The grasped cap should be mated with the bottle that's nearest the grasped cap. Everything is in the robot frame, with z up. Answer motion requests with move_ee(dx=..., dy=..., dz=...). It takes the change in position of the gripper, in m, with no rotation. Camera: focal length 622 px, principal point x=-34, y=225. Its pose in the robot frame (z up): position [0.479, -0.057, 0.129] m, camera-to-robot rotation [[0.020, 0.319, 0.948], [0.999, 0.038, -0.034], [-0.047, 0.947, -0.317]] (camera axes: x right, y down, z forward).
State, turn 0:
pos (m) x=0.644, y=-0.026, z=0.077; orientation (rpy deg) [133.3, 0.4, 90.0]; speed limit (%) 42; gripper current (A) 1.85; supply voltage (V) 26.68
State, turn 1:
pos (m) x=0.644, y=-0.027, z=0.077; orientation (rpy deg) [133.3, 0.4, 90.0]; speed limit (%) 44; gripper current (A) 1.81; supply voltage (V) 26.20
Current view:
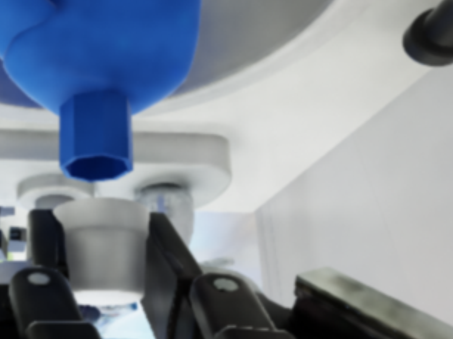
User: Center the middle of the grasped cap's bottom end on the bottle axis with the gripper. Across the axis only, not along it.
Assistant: move_ee(dx=0.002, dy=0.000, dz=0.000)
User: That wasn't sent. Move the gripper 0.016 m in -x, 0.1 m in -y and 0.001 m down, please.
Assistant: move_ee(dx=-0.016, dy=-0.100, dz=-0.001)
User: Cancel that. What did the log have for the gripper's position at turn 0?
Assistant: x=0.644, y=-0.026, z=0.077
